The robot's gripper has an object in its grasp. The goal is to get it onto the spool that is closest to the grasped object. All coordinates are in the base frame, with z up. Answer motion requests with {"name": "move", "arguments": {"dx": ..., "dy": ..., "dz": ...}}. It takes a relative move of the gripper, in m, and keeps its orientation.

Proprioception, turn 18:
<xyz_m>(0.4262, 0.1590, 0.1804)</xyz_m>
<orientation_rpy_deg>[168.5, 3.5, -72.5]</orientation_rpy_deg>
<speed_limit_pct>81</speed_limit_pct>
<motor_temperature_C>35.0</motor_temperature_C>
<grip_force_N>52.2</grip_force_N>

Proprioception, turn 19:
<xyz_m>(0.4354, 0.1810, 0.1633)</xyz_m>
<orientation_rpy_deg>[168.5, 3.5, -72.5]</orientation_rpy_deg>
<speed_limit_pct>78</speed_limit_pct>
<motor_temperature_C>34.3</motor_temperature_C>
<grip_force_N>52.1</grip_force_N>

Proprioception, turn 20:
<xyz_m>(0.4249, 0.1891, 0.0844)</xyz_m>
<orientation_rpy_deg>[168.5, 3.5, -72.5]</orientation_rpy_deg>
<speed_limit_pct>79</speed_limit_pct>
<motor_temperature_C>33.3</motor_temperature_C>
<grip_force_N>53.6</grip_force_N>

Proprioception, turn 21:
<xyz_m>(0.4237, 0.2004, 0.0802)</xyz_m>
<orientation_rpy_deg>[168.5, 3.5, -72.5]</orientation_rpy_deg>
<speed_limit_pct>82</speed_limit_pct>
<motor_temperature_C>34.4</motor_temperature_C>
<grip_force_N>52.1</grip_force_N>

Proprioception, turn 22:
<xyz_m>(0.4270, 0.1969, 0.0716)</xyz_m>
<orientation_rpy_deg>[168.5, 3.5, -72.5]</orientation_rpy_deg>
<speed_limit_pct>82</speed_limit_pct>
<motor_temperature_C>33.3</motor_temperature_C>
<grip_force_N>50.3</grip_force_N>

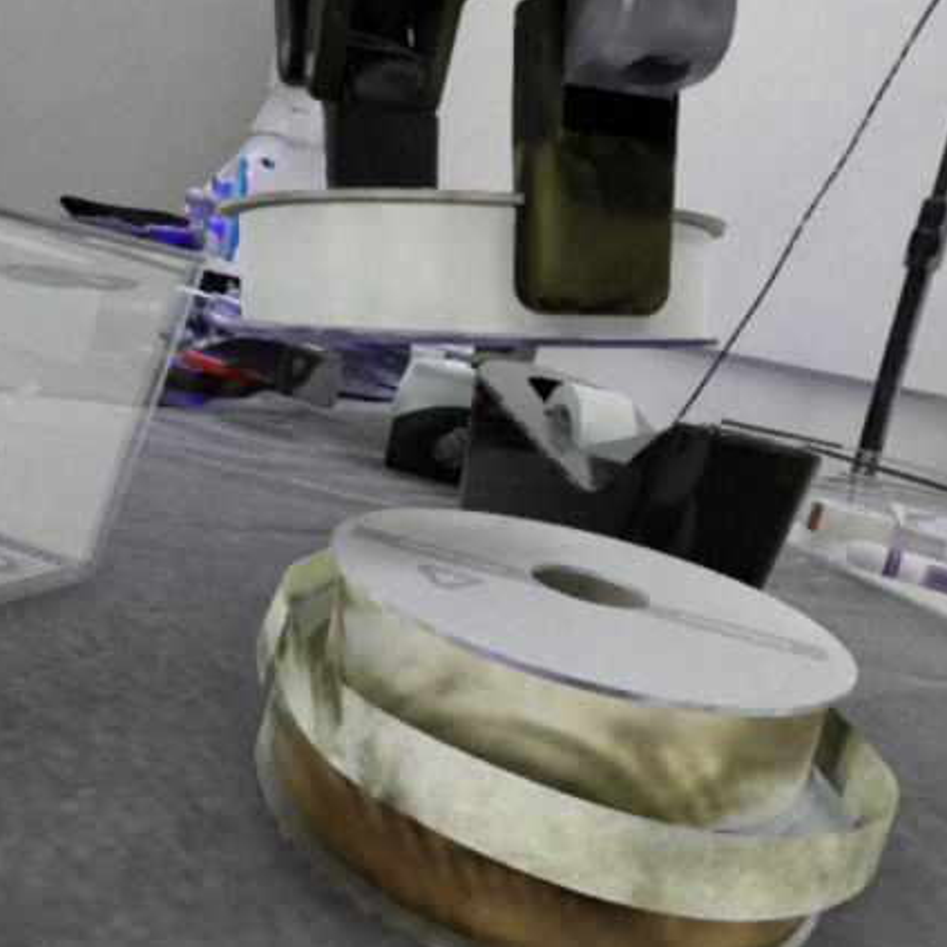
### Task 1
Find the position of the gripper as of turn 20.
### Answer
(0.4249, 0.1891, 0.0844)
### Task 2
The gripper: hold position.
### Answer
{"name": "move", "arguments": {"dx": 0.0000, "dy": 0.0000, "dz": 0.0000}}
